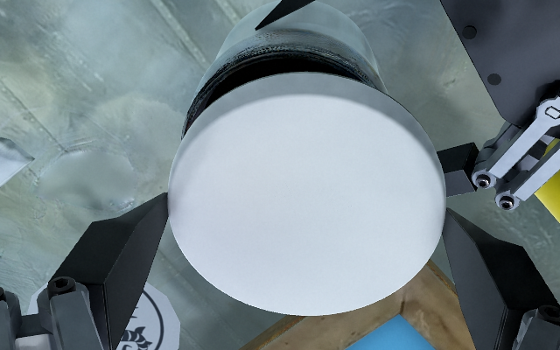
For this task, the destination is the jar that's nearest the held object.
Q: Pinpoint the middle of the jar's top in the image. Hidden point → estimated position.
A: (288, 161)

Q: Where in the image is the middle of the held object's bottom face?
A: (305, 196)

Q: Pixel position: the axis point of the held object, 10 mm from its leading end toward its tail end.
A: (304, 215)

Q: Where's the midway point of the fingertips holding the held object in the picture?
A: (305, 198)

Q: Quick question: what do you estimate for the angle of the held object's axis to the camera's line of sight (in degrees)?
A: 35

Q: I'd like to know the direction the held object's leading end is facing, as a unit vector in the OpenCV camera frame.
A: [0.06, -0.54, 0.84]

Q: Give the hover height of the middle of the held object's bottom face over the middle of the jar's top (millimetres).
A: 39.1

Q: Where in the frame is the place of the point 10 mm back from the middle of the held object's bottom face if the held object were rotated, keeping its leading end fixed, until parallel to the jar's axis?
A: (305, 210)

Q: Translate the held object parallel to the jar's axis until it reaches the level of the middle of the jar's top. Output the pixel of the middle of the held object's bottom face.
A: (306, 152)

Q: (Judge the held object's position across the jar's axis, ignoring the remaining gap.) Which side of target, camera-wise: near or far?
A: Near.

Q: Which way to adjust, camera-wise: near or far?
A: Far.

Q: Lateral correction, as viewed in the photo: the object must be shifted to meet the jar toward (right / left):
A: Left

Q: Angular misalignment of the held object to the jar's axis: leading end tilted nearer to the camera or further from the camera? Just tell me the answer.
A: nearer
